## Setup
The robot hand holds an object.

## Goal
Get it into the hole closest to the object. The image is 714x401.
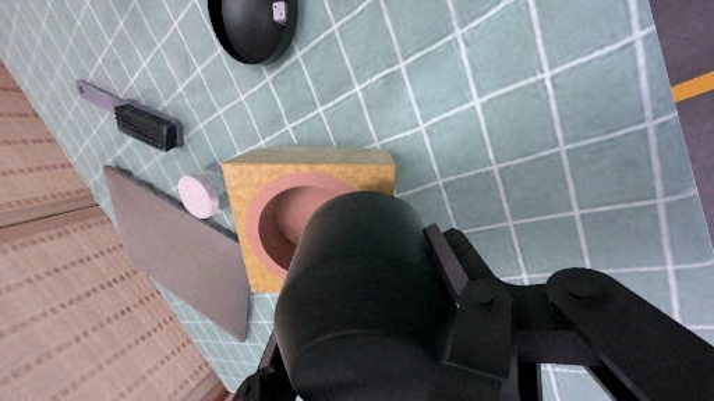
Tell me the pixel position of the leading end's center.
(365, 252)
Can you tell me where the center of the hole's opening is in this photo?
(312, 236)
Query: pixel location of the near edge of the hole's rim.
(319, 186)
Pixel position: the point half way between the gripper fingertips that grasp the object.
(365, 273)
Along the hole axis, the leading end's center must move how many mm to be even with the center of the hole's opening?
28.5 mm
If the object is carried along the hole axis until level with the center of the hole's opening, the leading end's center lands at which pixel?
(365, 227)
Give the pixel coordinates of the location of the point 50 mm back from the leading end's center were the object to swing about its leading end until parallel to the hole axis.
(367, 333)
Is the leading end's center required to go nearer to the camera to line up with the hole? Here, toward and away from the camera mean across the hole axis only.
no
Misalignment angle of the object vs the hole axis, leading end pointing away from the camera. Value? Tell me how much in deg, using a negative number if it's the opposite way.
0
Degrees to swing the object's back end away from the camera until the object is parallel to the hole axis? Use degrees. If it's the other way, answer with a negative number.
0
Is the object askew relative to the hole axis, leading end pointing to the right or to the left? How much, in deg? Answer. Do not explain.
right, 1°
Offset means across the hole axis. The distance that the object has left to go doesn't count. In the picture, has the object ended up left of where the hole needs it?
No
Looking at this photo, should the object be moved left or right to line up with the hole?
It should be moved left.
